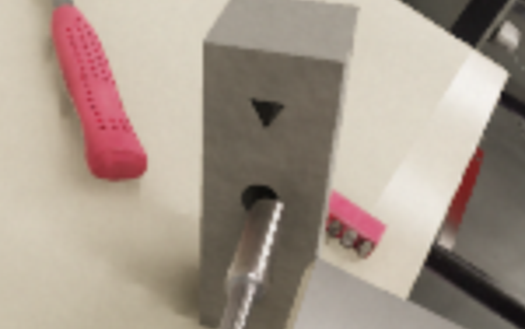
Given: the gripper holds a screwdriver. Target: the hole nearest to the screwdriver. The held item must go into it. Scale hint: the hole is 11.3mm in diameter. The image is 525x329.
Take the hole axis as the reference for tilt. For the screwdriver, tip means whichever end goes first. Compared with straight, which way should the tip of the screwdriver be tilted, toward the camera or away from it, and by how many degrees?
Toward the camera, 3.0°
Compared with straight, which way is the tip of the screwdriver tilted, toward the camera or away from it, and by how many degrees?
Away from the camera, 3.0°
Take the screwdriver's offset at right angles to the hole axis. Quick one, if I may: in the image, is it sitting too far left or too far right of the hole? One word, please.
right
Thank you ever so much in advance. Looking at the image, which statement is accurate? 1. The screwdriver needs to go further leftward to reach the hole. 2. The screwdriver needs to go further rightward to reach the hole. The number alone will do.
1
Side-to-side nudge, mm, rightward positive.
-3.4 mm
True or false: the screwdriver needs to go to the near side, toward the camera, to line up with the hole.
False
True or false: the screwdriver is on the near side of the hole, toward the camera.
True
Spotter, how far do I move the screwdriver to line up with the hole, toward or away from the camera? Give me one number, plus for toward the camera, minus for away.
-3.5 mm
